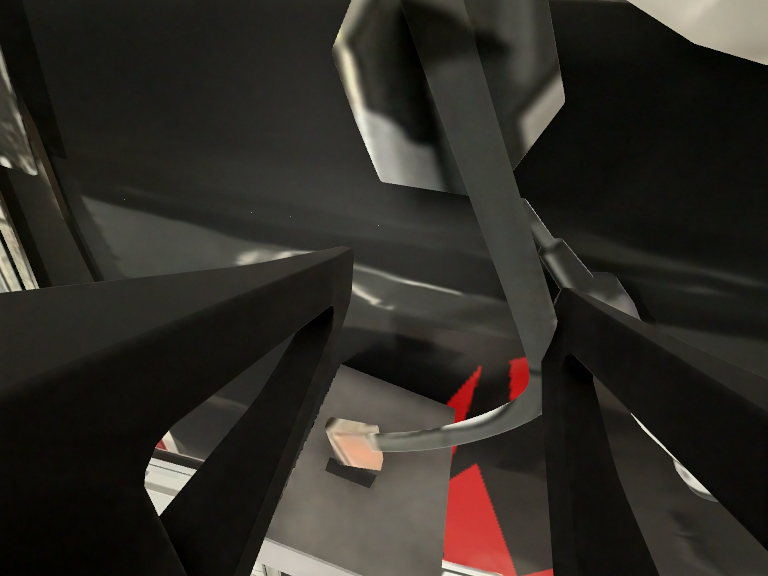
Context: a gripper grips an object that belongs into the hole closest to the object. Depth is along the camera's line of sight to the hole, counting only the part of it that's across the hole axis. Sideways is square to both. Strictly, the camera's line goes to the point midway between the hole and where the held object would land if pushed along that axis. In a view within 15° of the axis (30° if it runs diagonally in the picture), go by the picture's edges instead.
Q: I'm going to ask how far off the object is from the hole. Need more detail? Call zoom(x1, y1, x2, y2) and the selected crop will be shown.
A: zoom(230, 300, 450, 520)
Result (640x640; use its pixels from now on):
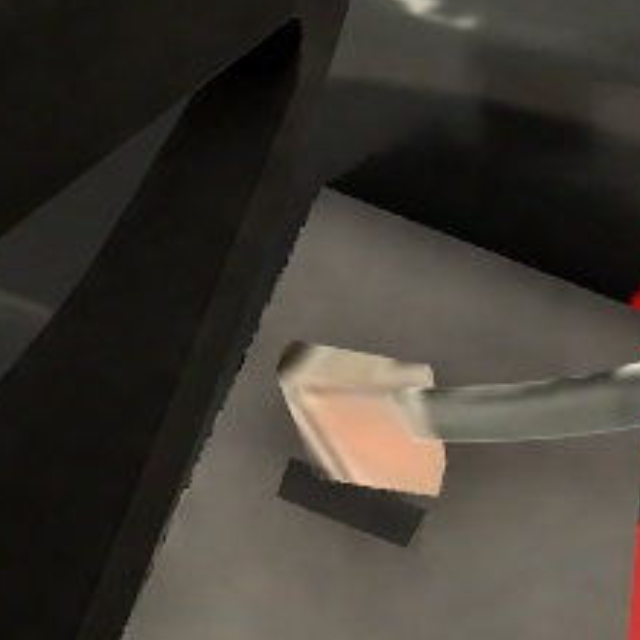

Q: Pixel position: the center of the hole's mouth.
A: (352, 504)

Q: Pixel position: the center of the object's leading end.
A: (370, 473)

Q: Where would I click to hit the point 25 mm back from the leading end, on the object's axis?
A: (374, 335)

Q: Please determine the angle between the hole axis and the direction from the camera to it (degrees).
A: 29

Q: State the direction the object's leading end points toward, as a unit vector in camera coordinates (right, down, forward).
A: [-0.06, 0.82, 0.57]

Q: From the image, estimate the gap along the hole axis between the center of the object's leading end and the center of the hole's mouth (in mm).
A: 8.2

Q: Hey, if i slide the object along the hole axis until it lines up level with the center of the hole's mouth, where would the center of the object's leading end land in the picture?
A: (353, 508)

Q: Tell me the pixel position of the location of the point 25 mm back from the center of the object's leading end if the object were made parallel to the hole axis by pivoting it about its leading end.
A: (432, 350)

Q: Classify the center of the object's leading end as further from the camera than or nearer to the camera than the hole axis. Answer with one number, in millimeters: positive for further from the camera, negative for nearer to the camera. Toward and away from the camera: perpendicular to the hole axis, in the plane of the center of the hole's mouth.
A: -0.4

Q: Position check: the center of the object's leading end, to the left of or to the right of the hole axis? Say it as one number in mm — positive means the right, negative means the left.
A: 0.3

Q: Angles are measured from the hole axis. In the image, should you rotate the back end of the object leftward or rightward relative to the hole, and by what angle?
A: Rightward, 13°

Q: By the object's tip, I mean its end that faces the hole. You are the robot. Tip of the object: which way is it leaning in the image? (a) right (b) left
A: a

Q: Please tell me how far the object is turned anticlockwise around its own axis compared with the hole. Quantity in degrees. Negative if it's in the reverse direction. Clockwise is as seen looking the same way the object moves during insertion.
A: 1
